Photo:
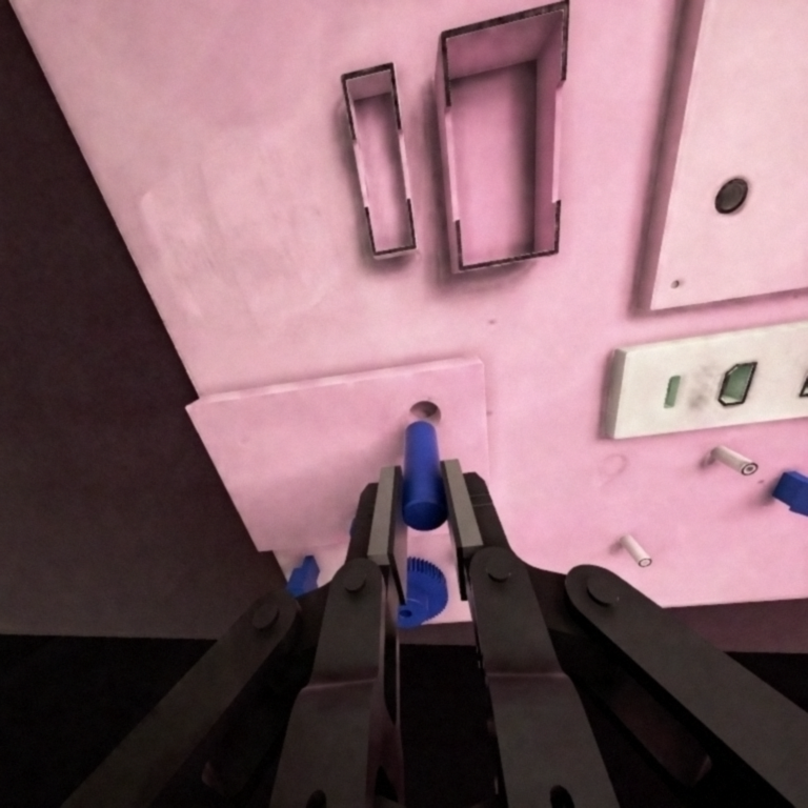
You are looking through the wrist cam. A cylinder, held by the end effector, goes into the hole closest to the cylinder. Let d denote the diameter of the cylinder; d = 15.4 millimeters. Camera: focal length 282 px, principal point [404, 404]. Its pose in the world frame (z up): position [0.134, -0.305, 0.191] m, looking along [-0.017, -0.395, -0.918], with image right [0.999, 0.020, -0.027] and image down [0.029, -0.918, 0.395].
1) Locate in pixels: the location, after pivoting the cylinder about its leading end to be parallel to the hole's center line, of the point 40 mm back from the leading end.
[423, 489]
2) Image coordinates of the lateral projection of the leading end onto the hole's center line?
[425, 423]
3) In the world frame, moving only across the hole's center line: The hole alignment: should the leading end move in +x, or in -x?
+x
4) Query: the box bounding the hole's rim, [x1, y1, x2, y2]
[408, 401, 440, 430]
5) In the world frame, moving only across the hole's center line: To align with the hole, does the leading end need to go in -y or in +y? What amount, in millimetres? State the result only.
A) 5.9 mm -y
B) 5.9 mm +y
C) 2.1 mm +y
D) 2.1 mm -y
B
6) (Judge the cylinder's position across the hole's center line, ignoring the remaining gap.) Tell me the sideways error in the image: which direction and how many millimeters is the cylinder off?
Left, 2.6 mm
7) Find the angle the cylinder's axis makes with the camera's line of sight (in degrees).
34°
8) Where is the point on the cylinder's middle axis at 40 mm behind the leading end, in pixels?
[423, 496]
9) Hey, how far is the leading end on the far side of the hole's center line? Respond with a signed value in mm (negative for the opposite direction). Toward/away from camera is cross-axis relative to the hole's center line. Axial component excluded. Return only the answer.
5.7
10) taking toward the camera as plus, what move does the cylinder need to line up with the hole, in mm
+5.7 mm
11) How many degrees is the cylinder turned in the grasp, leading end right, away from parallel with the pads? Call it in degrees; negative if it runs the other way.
1
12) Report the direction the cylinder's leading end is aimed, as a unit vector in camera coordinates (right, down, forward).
[0.02, -0.47, 0.88]
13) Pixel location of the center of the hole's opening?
[424, 416]
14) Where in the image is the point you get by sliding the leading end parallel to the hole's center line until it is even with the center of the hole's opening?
[420, 426]
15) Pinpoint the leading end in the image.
[420, 433]
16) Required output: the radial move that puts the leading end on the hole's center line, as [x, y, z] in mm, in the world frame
[2.0, 5.9, 0.0]
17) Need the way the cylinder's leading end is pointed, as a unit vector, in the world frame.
[-0.01, 0.08, -1.00]
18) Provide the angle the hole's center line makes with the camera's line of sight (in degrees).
26°
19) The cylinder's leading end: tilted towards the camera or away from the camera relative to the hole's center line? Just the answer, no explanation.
towards
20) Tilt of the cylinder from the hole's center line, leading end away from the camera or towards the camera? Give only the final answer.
towards
